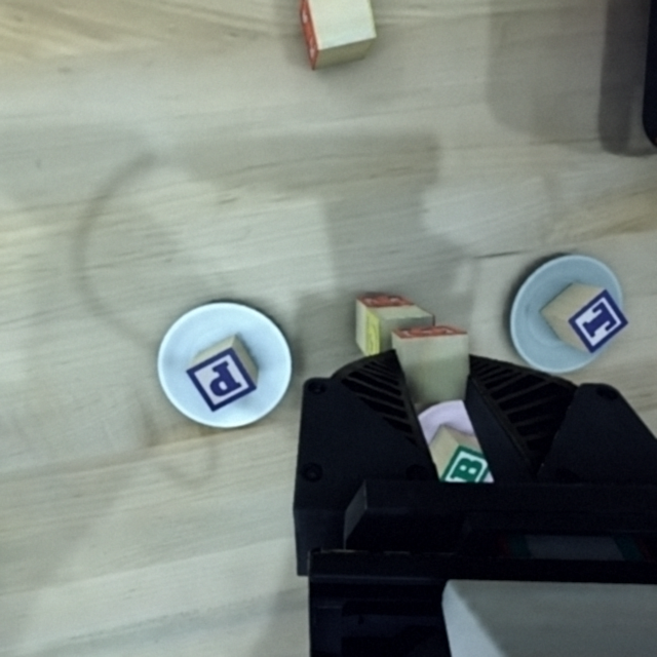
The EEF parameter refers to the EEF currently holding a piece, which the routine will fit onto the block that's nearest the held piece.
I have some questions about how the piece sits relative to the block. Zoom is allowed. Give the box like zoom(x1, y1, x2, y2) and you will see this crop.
zoom(350, 290, 490, 430)
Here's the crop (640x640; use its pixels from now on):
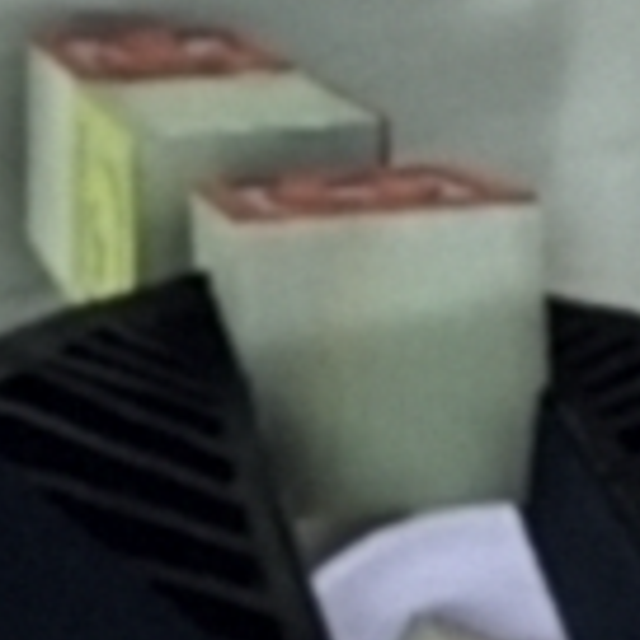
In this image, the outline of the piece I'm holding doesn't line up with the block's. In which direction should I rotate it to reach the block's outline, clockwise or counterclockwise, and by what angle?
Clockwise, 1.7°.
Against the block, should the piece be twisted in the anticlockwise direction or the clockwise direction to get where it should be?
clockwise
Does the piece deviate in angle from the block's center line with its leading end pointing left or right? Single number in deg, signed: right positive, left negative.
7.5
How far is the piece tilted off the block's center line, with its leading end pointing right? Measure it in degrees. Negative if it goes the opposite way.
7.5
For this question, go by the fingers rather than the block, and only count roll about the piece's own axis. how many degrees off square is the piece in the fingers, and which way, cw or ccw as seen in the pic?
5.8° ccw
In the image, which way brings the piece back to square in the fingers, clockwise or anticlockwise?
clockwise
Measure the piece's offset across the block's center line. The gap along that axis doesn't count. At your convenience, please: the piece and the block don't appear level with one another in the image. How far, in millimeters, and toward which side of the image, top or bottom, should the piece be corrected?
Toward the top, 4.5 mm
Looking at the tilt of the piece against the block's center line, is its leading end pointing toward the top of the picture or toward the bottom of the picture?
down
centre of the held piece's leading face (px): (329, 306)
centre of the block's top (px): (260, 250)
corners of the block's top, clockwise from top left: (131, 137), (390, 120), (384, 359), (133, 379)
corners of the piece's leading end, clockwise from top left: (190, 182), (454, 162), (466, 428), (206, 447)
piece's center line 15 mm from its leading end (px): (360, 332)
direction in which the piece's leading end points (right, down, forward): [0.01, -0.11, 0.99]
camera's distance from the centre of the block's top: 22.0 cm
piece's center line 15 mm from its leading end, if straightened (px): (378, 350)
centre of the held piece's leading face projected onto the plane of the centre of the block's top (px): (307, 287)
